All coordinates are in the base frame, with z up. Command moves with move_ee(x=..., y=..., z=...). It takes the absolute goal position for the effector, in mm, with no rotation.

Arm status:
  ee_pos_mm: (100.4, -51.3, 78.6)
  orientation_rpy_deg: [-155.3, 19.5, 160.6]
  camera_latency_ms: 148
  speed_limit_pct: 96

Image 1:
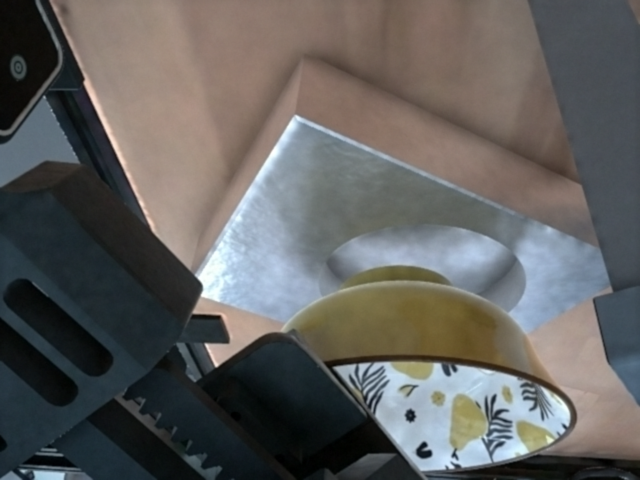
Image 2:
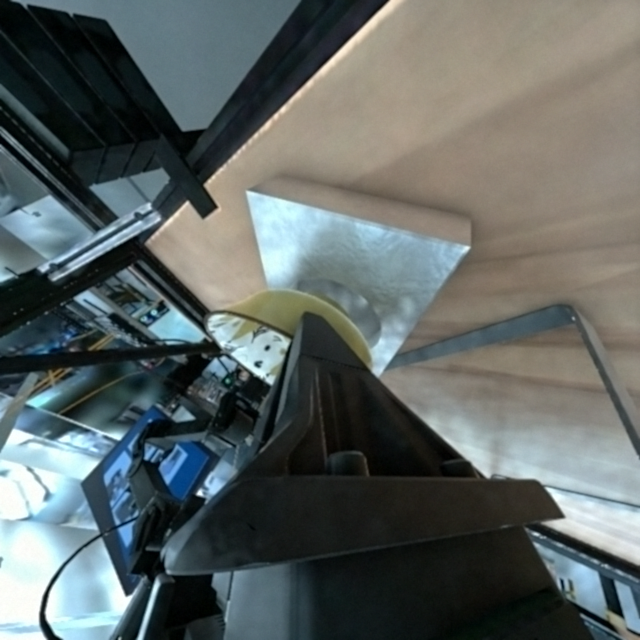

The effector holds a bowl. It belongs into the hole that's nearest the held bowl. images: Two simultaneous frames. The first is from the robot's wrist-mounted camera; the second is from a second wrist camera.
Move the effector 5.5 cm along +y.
move_ee(x=100.4, y=3.7, z=78.6)
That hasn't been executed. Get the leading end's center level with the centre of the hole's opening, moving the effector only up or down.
move_ee(x=100.4, y=-51.3, z=74.4)
